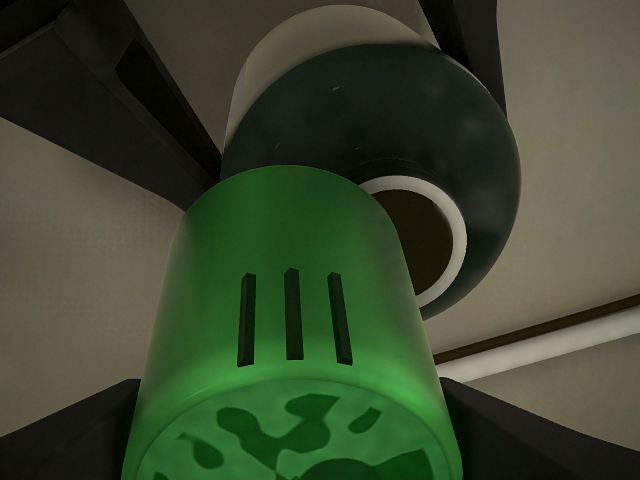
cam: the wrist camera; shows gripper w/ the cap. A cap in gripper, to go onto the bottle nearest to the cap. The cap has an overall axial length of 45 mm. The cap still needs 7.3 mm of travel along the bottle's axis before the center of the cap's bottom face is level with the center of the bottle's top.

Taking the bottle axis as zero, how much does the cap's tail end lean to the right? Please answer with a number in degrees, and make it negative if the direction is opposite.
-2
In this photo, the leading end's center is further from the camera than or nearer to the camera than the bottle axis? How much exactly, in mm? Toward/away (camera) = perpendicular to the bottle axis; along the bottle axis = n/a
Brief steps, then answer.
Leading end at (286, 269), bottle at (393, 249)
Gap along the axis ≈ 7.3 mm
Pushed straight on, it lands at (284, 251)
Its miss has a component of 23.0 px nearer to the camera
Scale that way ≈ 5.51 px/mm
Offset = 23.0 / 5.51 = 4.2 mm
Answer: Nearer, 4.2 mm
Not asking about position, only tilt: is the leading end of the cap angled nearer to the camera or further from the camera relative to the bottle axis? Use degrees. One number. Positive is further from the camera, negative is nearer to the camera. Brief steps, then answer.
If it were straight, the cap would be seen about 24° from end-on
It's seen about 33° from end-on
Its tail end leans 33 - 24 = 9° further from the camera, so its leading end points nearer to the camera
Answer: -9
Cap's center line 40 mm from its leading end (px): (292, 463)
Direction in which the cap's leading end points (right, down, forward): [-0.06, -0.51, 0.86]
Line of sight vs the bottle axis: 25°
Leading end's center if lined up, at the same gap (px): (400, 267)
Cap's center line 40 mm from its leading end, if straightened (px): (296, 421)
